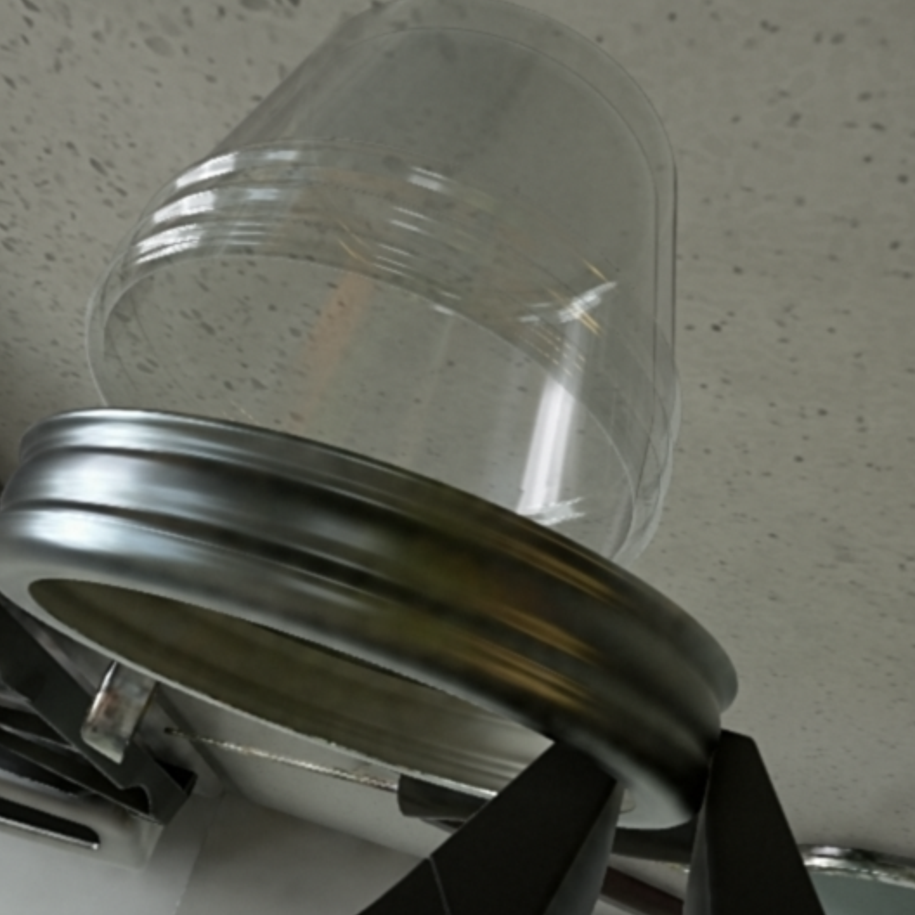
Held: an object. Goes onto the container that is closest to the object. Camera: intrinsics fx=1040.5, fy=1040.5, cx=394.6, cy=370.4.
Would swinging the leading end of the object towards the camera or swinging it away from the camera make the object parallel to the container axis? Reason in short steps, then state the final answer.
If it were straight, the object would be seen about 67° from end-on
It's seen about 76° from end-on
Its back end leans 76 - 67 = 9° away from the camera, so its leading end points towards the camera
=> Away

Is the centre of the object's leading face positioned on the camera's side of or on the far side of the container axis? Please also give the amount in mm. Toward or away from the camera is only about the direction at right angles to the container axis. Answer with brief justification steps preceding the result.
Leading end at (365, 586), container at (353, 460)
Gap along the axis ≈ 18.7 mm
Pushed straight on, it lands at (412, 465)
Its miss has a component of 17.9 px towards the camera
Scale that way ≈ 3.6 px/mm
Offset = 17.9 / 3.6 = 5.0 mm
=> 5.0 mm to the camera's side

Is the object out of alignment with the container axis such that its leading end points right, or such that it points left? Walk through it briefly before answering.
Leading end at (365, 586)
10 mm back along its center line: (338, 664)
If it were straight, that would be at (337, 660)
The difference has a component of 2.9 px right
At about 8.35 px/mm, that's 2.9 / 8.35 = 0.3 mm
Its back end leans asin(0.3 / 10) = 2° that way, so its leading end points left
=> Left

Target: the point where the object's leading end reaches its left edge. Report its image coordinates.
(28, 462)

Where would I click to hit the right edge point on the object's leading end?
(703, 712)

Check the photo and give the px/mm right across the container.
7.2

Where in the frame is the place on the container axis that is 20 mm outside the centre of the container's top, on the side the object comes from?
(299, 586)

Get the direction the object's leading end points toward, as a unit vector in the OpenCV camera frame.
[0.31, -0.84, 0.43]

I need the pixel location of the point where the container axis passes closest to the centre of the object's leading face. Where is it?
(303, 578)
